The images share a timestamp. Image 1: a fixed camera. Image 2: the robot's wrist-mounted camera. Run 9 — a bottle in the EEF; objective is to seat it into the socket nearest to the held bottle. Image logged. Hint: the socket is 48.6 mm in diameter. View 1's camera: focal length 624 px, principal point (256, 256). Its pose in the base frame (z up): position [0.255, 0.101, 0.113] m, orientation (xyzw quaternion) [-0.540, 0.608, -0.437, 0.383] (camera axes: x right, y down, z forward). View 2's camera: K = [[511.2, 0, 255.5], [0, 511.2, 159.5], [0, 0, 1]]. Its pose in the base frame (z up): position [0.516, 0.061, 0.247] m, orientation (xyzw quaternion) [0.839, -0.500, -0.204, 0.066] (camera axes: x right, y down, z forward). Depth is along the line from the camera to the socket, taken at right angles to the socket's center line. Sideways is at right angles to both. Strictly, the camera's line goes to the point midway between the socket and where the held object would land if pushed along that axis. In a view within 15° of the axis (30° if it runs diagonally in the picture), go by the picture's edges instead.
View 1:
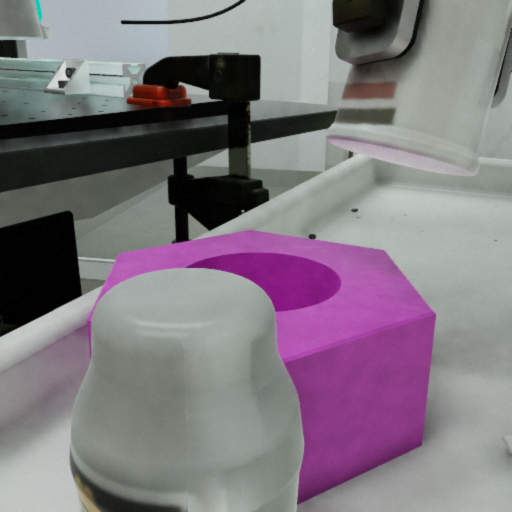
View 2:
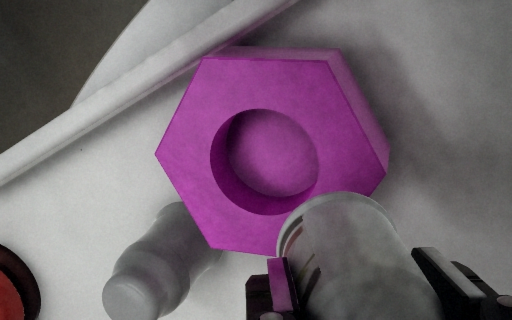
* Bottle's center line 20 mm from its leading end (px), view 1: (418, 89)
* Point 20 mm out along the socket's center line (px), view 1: (258, 213)

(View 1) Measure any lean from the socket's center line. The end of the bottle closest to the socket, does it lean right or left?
It leans left.
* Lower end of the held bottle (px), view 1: (399, 158)
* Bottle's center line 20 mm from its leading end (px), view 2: (348, 275)
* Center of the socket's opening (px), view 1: (258, 278)
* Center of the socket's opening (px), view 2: (262, 163)
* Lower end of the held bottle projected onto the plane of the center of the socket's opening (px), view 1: (389, 272)

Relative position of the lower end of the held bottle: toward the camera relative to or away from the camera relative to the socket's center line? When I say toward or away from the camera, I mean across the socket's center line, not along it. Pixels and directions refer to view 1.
Away

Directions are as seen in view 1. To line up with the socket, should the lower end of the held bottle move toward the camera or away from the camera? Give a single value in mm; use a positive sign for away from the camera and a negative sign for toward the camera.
-11
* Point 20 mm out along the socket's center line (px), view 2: (249, 180)
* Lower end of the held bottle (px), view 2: (336, 247)
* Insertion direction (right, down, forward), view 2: [0.28, -0.32, 0.91]
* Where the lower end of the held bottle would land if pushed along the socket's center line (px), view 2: (347, 208)

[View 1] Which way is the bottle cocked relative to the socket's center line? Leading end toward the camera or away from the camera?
Toward

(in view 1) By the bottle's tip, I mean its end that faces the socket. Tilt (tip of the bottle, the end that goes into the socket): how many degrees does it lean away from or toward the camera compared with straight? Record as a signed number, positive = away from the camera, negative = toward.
-13.9°
